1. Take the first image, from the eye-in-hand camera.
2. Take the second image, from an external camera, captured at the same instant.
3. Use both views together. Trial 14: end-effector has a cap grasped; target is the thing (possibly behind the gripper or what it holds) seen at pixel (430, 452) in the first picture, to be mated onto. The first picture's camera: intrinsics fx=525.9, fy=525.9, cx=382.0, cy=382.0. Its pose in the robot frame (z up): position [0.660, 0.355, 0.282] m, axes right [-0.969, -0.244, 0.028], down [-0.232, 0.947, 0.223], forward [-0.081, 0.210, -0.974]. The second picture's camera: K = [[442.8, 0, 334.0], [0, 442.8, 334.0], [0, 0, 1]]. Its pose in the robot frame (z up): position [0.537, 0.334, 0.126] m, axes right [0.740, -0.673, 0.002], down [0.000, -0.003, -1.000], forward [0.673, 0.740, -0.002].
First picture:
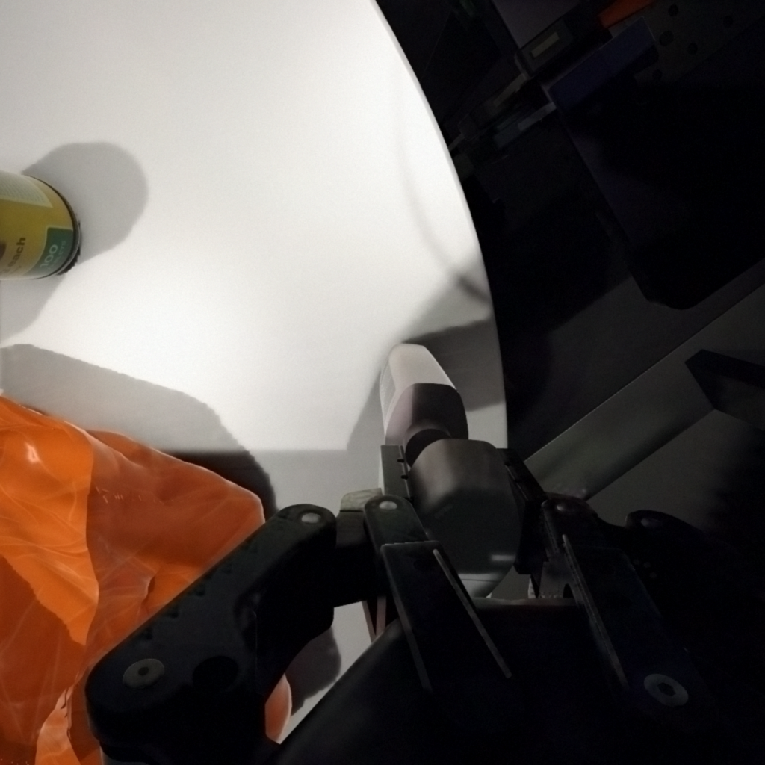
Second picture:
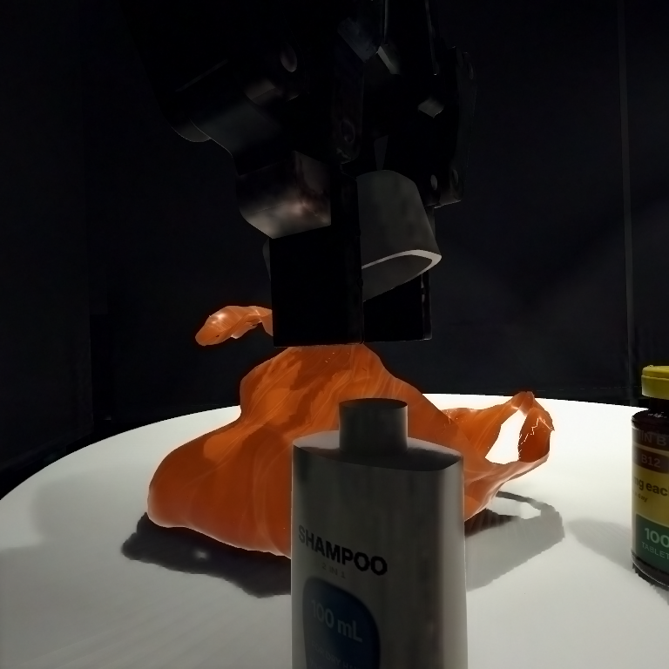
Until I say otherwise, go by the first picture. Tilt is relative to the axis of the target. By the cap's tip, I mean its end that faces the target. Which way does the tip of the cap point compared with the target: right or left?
Right

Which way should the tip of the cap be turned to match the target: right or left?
Left

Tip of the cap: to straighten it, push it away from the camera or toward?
Away

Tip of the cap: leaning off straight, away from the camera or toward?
Toward

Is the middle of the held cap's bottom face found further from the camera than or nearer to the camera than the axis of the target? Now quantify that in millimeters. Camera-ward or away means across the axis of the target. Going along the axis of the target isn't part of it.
further, 4.1 mm

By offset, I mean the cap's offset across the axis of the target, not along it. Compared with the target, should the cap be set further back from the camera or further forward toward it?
Further forward

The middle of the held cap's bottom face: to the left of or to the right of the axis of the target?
right

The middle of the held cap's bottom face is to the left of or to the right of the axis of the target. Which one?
right
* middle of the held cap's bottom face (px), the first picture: x=451, y=497
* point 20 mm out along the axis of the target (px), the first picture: x=438, y=475
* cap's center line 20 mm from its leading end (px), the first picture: x=462, y=551
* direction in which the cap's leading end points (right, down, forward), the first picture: [-0.03, -0.54, 0.84]
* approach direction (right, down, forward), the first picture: [-0.03, -0.22, 0.97]
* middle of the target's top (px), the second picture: x=372, y=402
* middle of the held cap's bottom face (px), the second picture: x=356, y=290
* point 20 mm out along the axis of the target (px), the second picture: x=373, y=326
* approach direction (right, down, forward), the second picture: [0.00, 1.00, 0.00]
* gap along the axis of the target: 29.4 mm
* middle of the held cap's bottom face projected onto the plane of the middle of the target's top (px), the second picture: x=356, y=403
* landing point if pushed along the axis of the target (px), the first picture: x=438, y=461

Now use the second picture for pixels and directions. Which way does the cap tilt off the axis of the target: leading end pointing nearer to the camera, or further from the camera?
nearer

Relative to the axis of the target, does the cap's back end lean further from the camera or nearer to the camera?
further
